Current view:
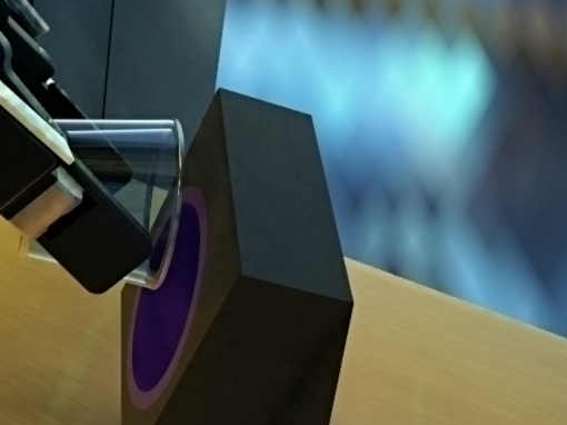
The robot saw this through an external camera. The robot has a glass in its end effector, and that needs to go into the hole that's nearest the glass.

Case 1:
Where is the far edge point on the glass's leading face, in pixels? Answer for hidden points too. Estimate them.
[149, 203]
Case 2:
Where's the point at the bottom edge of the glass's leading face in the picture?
[154, 289]
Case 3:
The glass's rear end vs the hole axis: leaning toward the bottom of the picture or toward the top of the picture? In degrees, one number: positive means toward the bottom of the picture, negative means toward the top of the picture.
7.6
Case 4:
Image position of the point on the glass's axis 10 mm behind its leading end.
[130, 200]
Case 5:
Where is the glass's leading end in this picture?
[164, 204]
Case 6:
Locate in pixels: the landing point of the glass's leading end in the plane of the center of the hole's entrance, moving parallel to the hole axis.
[180, 208]
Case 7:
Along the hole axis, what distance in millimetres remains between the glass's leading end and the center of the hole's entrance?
4.9 mm
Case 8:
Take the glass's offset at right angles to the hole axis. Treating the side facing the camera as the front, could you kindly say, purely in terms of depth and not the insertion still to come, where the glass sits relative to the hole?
Behind it
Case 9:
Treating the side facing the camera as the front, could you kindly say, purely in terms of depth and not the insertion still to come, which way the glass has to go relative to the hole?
Toward the front
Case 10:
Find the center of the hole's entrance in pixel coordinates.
[164, 296]
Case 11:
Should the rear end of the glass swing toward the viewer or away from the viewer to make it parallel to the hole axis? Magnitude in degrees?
3.7 degrees toward
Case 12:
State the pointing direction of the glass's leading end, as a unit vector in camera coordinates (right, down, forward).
[0.97, 0.11, 0.23]
